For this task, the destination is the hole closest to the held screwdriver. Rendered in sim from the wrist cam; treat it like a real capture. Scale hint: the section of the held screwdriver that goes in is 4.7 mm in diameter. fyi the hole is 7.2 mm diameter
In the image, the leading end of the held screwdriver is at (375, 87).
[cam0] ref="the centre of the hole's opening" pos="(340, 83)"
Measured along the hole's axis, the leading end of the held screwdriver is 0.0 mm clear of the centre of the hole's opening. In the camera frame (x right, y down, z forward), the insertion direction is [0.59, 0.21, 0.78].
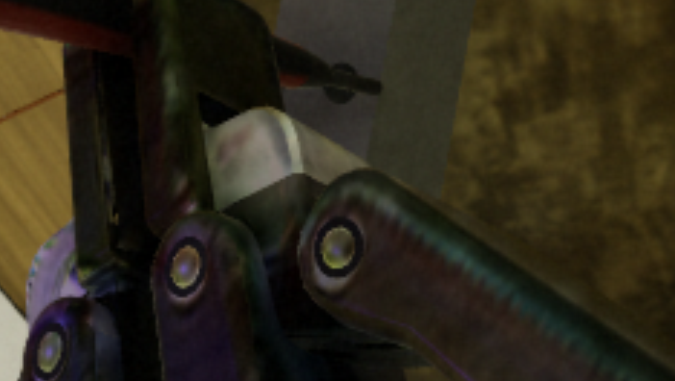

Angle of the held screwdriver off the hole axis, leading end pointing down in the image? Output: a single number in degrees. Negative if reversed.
1
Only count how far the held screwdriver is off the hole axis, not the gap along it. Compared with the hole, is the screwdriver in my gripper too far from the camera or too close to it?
It's too close to the camera.
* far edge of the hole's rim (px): (323, 79)
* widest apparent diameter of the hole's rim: 42 px
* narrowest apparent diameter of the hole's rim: 35 px
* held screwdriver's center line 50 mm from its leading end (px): (185, 43)
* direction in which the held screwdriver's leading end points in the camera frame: [0.58, 0.22, 0.78]
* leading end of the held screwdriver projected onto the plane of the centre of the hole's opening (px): (375, 87)
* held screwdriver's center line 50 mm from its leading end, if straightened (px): (183, 46)
